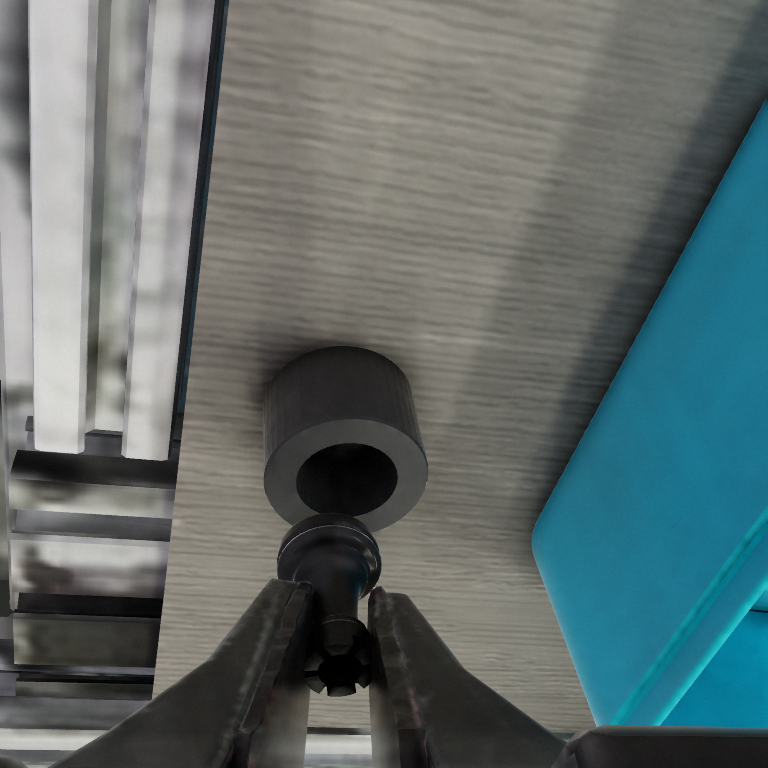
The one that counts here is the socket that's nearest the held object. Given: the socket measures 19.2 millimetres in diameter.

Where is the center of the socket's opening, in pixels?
(347, 481)
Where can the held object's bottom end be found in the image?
(327, 550)
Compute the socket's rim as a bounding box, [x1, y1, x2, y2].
[295, 443, 397, 517]
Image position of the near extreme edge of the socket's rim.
(343, 443)
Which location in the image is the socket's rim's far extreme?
(350, 517)
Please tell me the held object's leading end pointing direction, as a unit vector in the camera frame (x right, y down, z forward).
[-0.12, -0.49, 0.86]
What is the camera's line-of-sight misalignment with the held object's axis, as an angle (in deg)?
40°
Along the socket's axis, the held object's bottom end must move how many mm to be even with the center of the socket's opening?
16.6 mm
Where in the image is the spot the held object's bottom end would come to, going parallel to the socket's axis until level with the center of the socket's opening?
(322, 484)
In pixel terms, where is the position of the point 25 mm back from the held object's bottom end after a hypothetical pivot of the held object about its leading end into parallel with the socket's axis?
(337, 675)
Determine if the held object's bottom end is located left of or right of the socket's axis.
Left
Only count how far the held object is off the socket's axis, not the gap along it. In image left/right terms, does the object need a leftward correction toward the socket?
No
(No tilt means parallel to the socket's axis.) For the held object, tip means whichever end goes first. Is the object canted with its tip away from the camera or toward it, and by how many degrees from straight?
Tip away from the camera, 8°
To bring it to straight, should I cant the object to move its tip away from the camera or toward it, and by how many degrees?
Tip toward the camera, 8°
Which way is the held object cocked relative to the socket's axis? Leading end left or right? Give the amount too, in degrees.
Left, 1°
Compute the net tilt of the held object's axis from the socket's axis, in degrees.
8°
